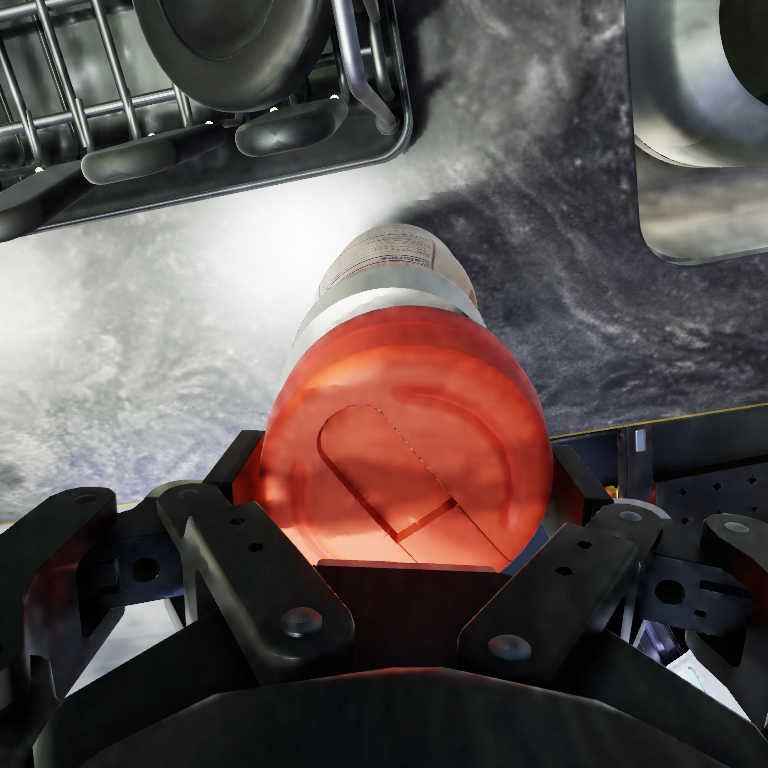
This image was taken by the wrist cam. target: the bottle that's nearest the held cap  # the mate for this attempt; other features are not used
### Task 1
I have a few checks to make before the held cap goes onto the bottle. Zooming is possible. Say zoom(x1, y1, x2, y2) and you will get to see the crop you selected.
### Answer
zoom(120, 210, 540, 630)
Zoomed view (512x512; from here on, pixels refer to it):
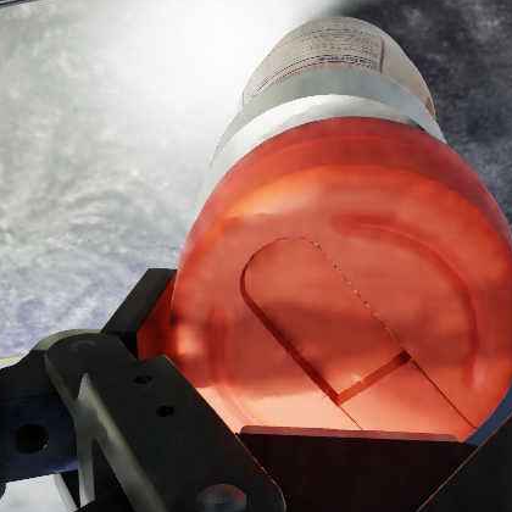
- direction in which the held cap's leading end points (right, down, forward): [0.03, -0.39, 0.92]
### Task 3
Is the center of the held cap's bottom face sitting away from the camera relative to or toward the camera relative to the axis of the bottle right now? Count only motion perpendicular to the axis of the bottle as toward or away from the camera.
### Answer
away
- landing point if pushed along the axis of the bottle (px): (345, 255)
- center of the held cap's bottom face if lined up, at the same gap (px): (328, 246)
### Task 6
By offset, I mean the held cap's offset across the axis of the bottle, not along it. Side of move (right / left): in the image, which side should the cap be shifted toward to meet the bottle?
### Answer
Left
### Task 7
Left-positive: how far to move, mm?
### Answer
4.2 mm
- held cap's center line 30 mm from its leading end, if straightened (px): (343, 333)
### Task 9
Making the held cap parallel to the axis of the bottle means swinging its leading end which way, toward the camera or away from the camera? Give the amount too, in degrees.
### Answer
away, 3.0 deg
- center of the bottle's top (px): (330, 232)
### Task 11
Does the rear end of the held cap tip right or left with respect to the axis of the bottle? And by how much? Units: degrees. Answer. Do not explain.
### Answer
right, 1.2 deg
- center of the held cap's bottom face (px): (345, 269)
